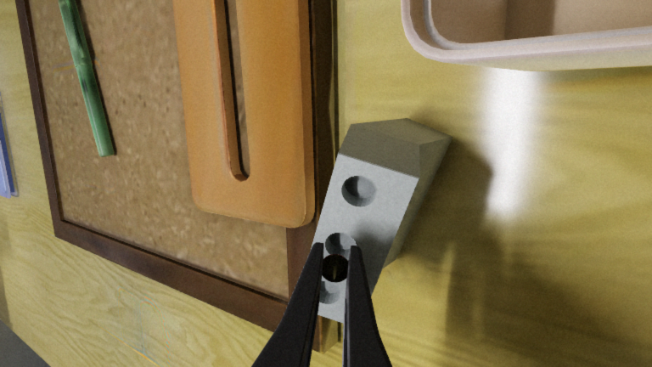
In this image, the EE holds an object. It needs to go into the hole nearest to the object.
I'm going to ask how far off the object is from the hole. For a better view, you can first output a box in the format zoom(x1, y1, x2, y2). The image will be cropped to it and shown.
zoom(300, 210, 400, 310)
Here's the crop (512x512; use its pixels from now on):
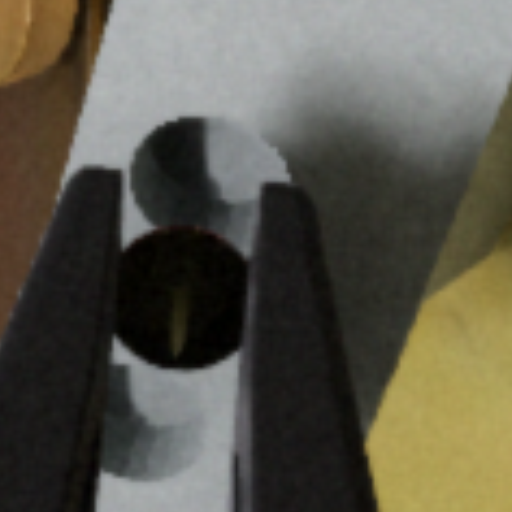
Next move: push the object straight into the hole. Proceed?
No. Tilt the object's back end 4° left and 15° to the far side, pivoting on its leading end. Then push it straight in.
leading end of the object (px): (182, 284)
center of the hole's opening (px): (210, 185)
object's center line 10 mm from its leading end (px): (176, 350)
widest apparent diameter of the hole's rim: 166 px
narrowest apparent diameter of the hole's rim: 133 px
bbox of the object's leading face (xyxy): [112, 218, 253, 349]
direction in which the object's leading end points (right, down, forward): [0.06, -0.23, 0.97]
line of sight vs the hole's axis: 37°
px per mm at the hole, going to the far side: 10.6
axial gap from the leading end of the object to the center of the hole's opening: 11.5 mm
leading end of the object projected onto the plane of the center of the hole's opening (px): (209, 189)
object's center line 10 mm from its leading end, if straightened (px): (156, 379)
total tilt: 16°
